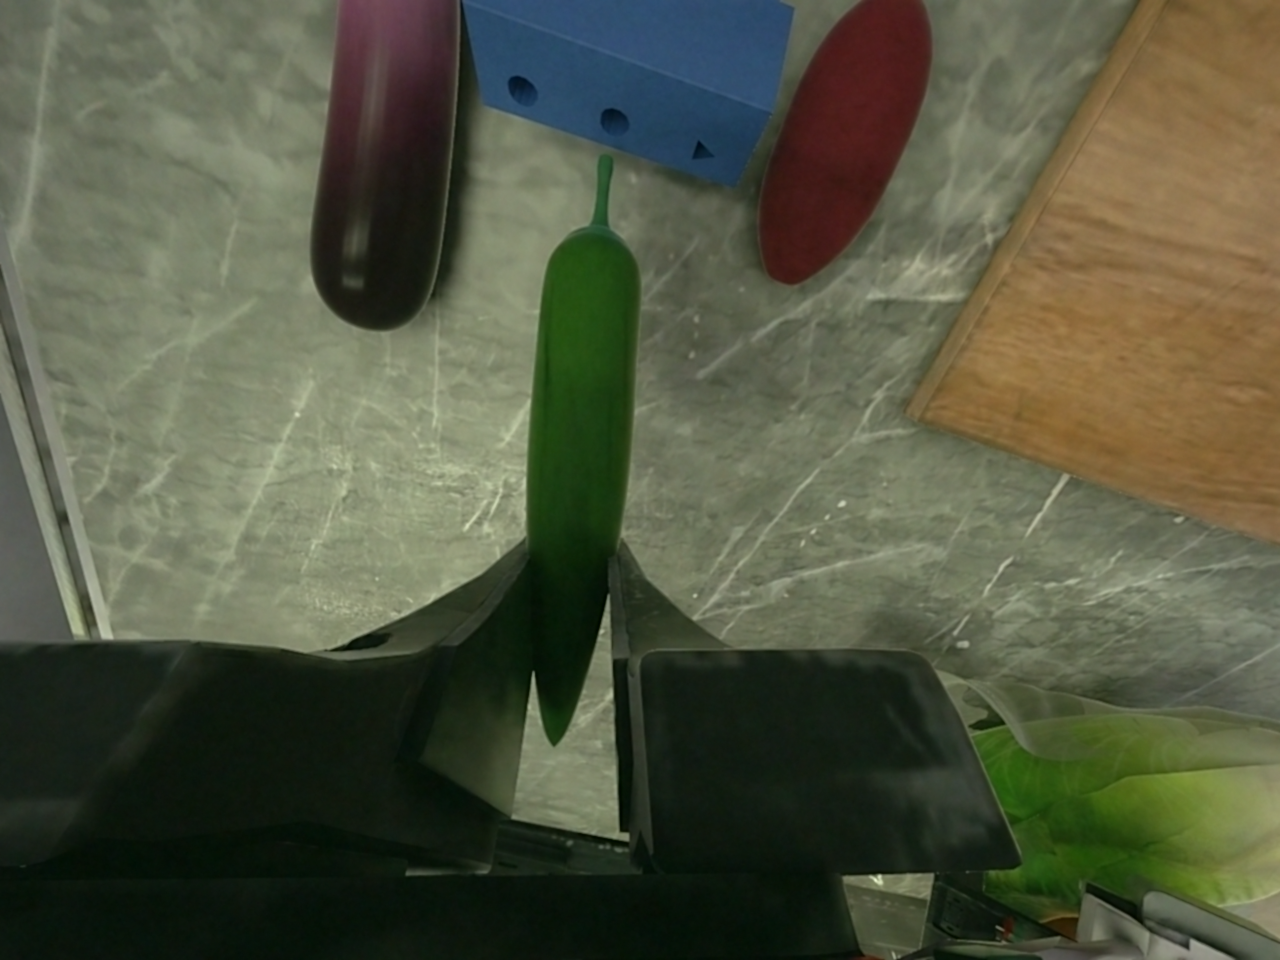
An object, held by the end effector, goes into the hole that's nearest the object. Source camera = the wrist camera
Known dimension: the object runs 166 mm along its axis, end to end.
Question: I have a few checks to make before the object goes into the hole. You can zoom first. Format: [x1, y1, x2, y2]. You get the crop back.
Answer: [500, 60, 710, 270]
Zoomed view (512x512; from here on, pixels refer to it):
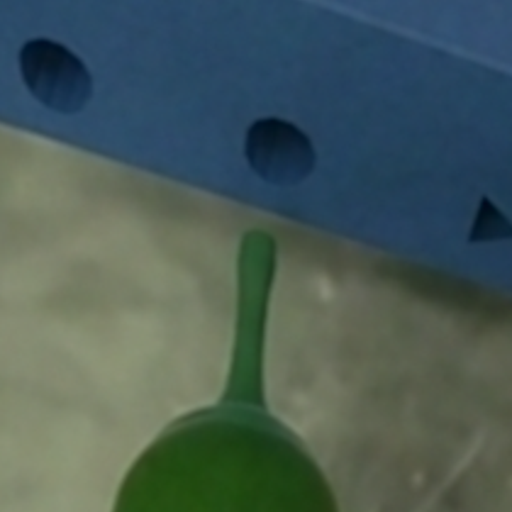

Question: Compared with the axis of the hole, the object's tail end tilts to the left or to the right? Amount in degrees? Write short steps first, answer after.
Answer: Leading end at [258, 242]
20 mm back along its center line: [245, 400]
If it were straight, that would be at [219, 392]
The difference has a component of 27.2 px to the right
At about 8.85 px/mm, that's 27.2 / 8.85 = 3.1 mm
Its tail end leans asin(3.1 / 20) = 9° that way, so its leading end points to the left
So: right, 9°

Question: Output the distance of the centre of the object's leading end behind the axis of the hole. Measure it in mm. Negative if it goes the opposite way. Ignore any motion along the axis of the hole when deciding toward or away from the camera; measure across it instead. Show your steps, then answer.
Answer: Leading end at [258, 242], hole at [279, 153]
Gap along the axis ≈ 8.6 mm
Pushed straight in, it lands at [274, 179]
Its miss has a component of 25.9 px away from the viewer
Scale that way ≈ 6.96 px/mm
Offset = 25.9 / 6.96 = 3.7 mm
So: 3.7

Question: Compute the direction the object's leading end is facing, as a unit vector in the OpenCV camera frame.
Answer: [0.07, -0.99, 0.10]

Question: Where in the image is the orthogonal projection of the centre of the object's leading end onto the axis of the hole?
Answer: [262, 218]
